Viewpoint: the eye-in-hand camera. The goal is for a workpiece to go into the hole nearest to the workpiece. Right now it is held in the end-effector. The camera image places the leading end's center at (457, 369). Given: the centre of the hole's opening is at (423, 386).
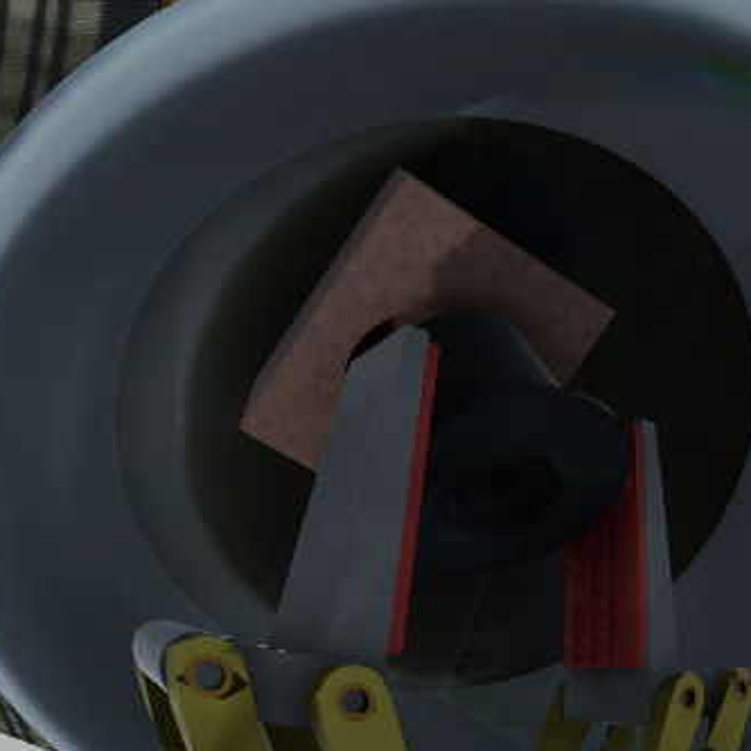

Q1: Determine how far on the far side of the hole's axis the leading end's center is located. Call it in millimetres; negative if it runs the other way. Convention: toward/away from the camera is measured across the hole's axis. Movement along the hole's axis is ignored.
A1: -4
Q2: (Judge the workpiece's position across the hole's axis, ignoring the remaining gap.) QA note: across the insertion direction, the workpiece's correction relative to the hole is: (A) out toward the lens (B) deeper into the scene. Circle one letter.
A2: B
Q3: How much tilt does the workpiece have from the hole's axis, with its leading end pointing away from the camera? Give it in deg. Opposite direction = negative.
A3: -15
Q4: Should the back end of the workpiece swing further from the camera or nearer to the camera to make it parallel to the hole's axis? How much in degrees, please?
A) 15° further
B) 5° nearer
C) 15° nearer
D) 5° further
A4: C
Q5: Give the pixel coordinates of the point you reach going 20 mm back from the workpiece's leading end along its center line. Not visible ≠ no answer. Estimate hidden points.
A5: (477, 419)
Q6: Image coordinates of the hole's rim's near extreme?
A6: (394, 315)
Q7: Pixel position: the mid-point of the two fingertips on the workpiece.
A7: (513, 398)
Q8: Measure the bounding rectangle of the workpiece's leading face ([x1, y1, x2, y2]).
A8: [386, 308, 525, 423]
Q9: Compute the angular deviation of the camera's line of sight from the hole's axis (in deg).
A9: 24°
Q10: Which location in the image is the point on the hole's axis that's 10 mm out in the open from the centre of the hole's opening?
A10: (428, 401)
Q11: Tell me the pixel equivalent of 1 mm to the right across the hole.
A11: 3.7
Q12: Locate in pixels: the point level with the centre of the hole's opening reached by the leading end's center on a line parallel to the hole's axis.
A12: (453, 360)
